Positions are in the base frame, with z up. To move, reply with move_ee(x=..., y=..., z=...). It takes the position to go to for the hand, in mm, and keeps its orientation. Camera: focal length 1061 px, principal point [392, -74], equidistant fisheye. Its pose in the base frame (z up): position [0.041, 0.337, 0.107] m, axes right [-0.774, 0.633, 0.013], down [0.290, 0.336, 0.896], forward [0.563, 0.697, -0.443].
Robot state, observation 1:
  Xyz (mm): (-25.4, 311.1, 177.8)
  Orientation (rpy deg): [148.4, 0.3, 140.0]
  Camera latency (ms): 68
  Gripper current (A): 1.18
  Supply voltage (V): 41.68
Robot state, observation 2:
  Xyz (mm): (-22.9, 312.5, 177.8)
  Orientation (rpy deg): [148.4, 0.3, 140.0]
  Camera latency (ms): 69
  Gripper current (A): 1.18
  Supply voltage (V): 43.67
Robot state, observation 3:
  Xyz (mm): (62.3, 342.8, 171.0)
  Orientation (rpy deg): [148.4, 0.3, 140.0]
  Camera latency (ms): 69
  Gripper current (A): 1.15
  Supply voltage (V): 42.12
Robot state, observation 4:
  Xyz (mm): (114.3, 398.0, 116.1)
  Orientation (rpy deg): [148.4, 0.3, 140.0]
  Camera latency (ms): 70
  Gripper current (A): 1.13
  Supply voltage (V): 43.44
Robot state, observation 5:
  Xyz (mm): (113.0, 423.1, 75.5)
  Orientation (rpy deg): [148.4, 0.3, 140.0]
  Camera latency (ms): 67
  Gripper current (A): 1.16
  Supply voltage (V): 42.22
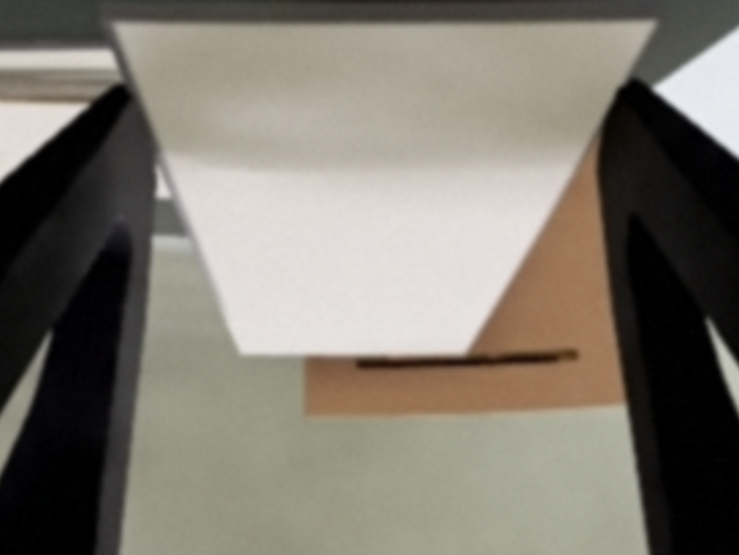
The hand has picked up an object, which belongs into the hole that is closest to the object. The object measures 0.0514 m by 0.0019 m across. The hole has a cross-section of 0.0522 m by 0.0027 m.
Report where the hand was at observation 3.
(62.3, 342.8, 171.0)

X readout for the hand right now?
113.0

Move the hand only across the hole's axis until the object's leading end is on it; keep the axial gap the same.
move_ee(x=92.9, y=440.7, z=77.5)
